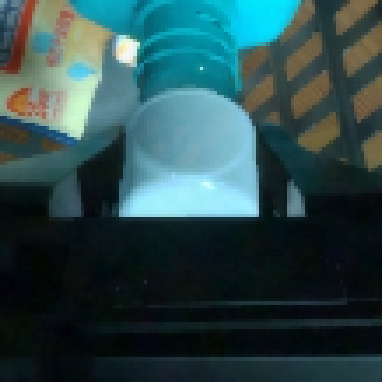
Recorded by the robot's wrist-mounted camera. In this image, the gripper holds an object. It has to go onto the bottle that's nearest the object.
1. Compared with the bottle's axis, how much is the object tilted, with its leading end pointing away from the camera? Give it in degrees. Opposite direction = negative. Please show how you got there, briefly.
If it were straight, the object would be seen about 56° from end-on
It's seen about 45° from end-on
Its rear end leans 56 - 45 = 11° toward the camera, so its leading end points away from the camera
Answer: 11

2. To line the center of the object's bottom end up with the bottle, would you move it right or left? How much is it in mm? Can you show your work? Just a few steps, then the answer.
Leading end at [189, 129], bottle at [187, 101]
Gap along the axis ≈ 7.6 mm
Pushed straight on, it lands at [188, 106]
Its miss has a component of 0.7 px right
Scale that way ≈ 3.71 px/mm
Offset = 0.7 / 3.71 = 0.2 mm
Answer: 0.2 mm left
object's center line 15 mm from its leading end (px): [188, 172]
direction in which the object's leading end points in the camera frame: [-0.01, -0.75, 0.66]
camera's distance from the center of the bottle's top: 17.4 cm
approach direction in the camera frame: [-0.03, -0.87, 0.49]
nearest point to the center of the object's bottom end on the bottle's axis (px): [188, 124]
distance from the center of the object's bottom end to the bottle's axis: 2.5 mm
